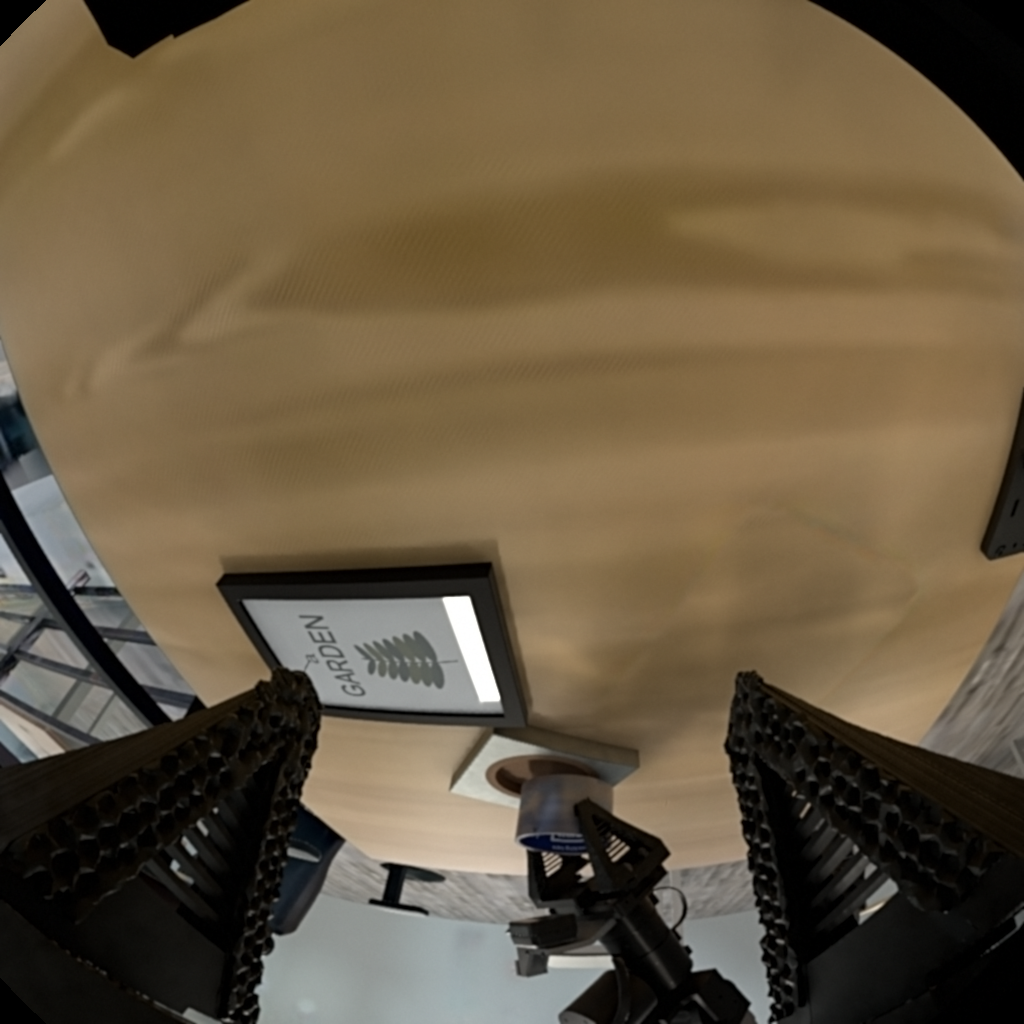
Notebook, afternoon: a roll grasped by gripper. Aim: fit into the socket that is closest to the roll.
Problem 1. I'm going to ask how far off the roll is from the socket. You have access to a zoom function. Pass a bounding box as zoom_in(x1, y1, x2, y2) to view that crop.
zoom_in(440, 710, 660, 930)
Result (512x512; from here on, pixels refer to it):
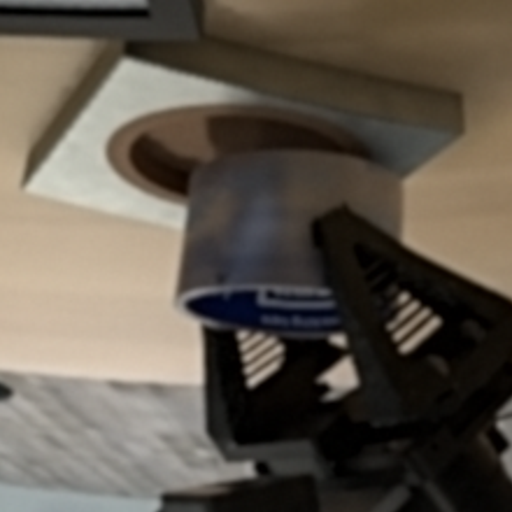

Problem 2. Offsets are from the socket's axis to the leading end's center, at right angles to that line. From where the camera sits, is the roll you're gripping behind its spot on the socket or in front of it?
Behind

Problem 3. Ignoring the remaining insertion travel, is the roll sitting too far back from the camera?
Yes.

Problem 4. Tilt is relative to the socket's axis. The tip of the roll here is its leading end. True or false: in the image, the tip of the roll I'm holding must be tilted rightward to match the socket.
False

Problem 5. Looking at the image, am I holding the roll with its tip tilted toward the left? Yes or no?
No

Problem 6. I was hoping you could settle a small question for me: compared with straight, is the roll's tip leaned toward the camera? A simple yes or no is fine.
Yes

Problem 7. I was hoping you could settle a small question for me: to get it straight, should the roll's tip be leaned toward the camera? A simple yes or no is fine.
No
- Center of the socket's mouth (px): (238, 164)
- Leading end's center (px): (297, 188)
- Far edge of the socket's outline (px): (238, 206)
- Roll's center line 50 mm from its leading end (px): (287, 306)
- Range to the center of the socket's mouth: 44.8 cm
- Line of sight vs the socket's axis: 64.6°
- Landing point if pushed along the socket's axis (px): (297, 178)
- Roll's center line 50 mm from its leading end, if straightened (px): (292, 304)
